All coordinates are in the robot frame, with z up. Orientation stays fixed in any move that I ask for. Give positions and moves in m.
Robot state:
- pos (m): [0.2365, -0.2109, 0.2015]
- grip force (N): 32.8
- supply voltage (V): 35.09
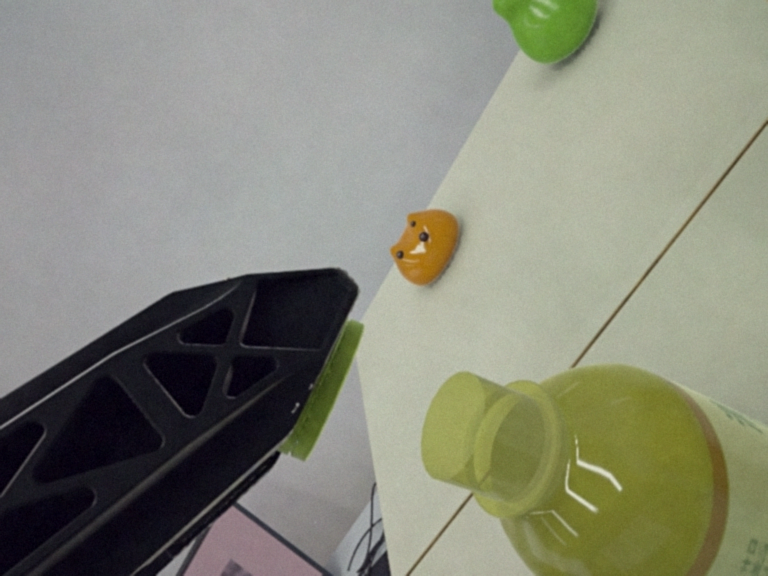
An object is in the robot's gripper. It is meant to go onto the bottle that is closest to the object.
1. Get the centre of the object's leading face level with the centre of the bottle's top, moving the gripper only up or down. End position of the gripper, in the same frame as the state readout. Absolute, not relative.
[0.2365, -0.2109, 0.1744]
